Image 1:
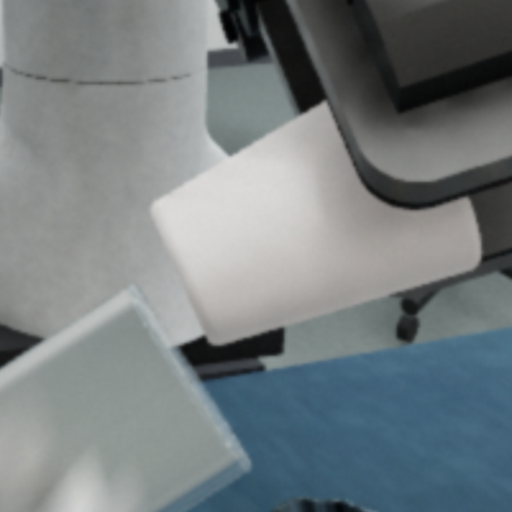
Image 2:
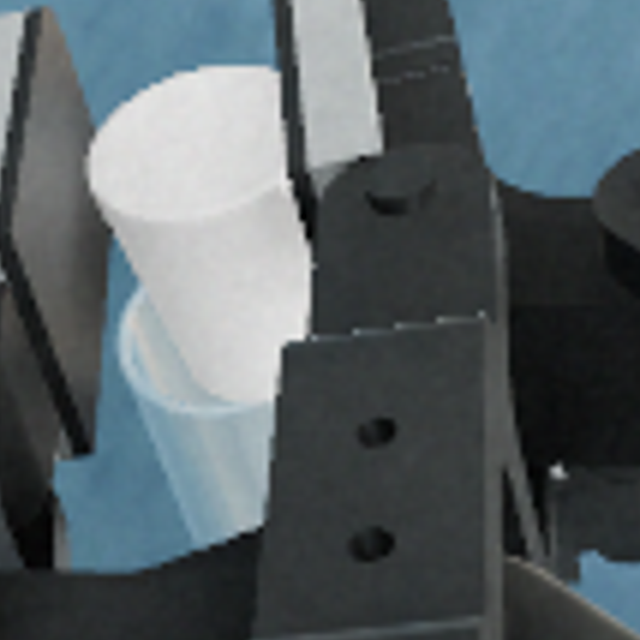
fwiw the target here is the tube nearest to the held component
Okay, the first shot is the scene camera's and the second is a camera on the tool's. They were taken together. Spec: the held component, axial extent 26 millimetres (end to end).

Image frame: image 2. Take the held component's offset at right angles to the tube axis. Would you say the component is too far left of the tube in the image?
No
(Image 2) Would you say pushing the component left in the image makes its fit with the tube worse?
No
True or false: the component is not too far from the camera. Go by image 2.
True
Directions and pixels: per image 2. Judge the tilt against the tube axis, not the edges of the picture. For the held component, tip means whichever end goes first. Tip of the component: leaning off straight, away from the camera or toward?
Toward
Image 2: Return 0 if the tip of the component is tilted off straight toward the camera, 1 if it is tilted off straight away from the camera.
0
